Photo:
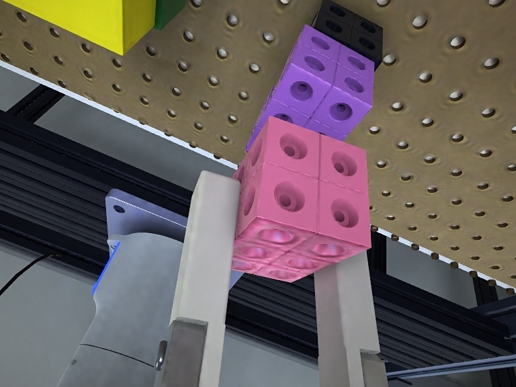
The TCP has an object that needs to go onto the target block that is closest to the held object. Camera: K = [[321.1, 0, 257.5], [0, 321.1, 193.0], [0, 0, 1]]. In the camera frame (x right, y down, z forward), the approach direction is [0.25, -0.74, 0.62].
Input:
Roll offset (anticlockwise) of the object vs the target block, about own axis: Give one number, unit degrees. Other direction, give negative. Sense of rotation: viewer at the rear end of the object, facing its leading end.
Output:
-1
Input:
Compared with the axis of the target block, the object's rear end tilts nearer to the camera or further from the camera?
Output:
further
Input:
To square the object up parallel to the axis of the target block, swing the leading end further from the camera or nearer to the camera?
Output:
further
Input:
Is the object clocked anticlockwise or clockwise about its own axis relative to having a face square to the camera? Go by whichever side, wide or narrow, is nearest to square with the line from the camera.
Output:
clockwise
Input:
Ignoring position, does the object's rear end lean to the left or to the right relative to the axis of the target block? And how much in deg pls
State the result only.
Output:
8° right
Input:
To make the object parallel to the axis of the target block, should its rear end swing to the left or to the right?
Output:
left
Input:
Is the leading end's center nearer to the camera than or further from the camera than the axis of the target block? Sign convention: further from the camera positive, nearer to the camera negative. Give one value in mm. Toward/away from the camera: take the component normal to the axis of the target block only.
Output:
0.5
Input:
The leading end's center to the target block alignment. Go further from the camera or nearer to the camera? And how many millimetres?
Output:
0.5 mm nearer
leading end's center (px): (286, 171)
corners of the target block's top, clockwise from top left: (290, 61), (373, 106), (308, 181), (243, 150)
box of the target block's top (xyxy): [243, 61, 373, 181]
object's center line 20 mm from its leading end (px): (282, 211)
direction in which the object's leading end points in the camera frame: [0.12, -0.87, 0.49]
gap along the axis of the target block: 28.8 mm
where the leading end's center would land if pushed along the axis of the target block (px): (297, 131)
